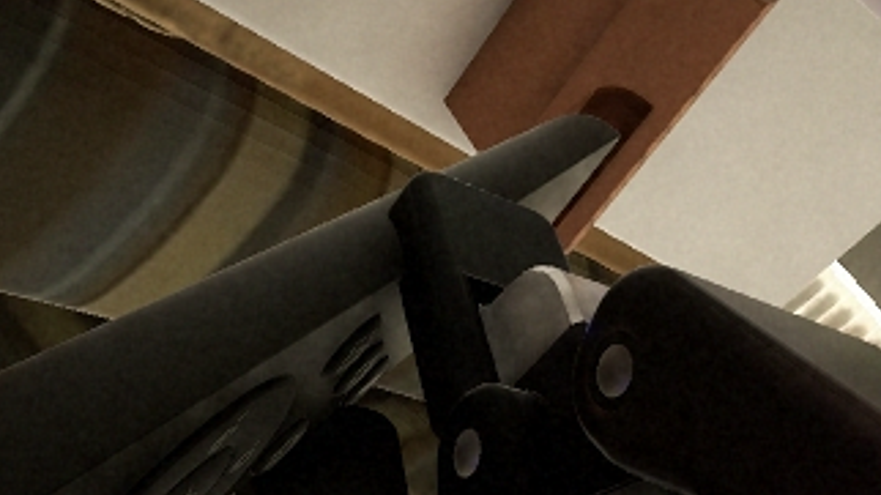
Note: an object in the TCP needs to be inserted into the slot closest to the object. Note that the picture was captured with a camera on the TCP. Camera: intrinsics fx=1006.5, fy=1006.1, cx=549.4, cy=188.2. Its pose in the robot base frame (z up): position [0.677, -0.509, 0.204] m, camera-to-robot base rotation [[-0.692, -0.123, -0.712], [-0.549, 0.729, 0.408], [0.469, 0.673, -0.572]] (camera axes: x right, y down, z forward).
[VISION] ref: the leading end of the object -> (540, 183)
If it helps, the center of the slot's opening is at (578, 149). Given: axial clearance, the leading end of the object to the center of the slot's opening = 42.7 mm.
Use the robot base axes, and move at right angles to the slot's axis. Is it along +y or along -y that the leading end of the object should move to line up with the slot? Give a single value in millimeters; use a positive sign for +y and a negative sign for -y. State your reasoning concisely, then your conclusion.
Move right ≈ -5.8 mm, along [-0.44, -0.59, 0.68]
Move toward the bottom of the picture ≈ 2.0 mm, along [-0.29, 0.81, 0.51]
y: -5.8 × -0.59 + 2.0 × 0.81 = 5.0 mm
Answer: 5.0
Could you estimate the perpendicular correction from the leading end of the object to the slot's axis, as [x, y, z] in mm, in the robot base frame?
[1.9, 5.1, -2.9]
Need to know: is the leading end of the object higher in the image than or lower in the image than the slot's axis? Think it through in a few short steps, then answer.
Leading end at (540, 183), slot at (578, 149)
Gap along the axis ≈ 42.7 mm
Pushed straight in, it lands at (601, 142)
Its miss has a component of 8.5 px toward the top of the picture
Scale that way ≈ 4.13 px/mm
Offset = 8.5 / 4.13 = 2.1 mm
Answer: Higher
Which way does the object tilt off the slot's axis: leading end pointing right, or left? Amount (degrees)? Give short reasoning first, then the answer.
Leading end at (540, 183)
50 mm back along its center line: (422, 255)
If it were straight, that would be at (429, 257)
The difference has a component of 6.7 px left
At about 6.0 px/mm, that's 6.7 / 6.0 = 1.1 mm
Its tail end leans asin(1.1 / 50) = 1° that way, so its leading end points right
Answer: Right, 1°
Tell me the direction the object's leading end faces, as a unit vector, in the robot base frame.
[-0.86, 0.01, -0.51]
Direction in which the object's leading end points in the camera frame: [0.35, -0.22, 0.91]
